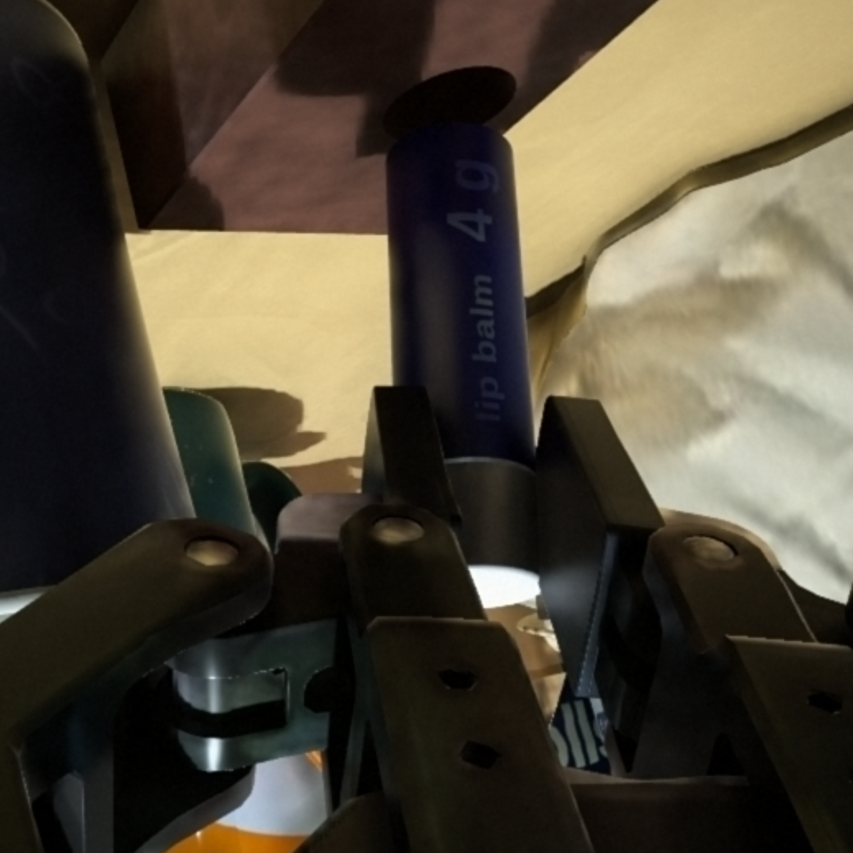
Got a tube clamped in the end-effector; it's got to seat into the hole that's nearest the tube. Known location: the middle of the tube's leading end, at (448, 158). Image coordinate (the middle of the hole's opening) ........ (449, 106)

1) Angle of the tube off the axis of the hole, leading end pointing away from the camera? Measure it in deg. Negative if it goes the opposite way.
11

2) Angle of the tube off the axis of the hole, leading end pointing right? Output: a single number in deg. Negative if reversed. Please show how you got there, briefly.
Leading end at (448, 158)
50 mm back along its center line: (465, 469)
If it were straight, that would be at (544, 473)
The difference has a component of 72.4 px left
At about 7.39 px/mm, that's 72.4 / 7.39 = 9.8 mm
Its back end leans asin(9.8 / 50) = 11° that way, so its leading end points right
Answer: 11

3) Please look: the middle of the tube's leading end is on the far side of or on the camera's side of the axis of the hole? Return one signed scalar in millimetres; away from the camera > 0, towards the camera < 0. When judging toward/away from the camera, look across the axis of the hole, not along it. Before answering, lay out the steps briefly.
Leading end at (448, 158), hole at (449, 106)
Gap along the axis ≈ 5.0 mm
Pushed straight in, it lands at (439, 129)
Its miss has a component of 18.7 px away from the camera
Scale that way ≈ 3.06 px/mm
Offset = 18.7 / 3.06 = 6.1 mm
Answer: 6.1

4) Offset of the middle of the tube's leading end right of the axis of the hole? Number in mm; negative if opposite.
-2.3

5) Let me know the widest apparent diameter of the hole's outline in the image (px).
141 px

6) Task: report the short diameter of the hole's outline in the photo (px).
63 px

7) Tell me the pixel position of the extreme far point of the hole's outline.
(457, 135)

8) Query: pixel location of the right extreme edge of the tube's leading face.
(512, 147)

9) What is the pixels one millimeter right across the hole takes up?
7.0

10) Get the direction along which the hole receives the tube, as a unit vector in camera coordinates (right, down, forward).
[-0.23, -0.94, 0.26]

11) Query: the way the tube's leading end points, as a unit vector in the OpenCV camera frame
[0.01, -0.92, 0.38]

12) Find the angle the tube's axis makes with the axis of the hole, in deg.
15 deg
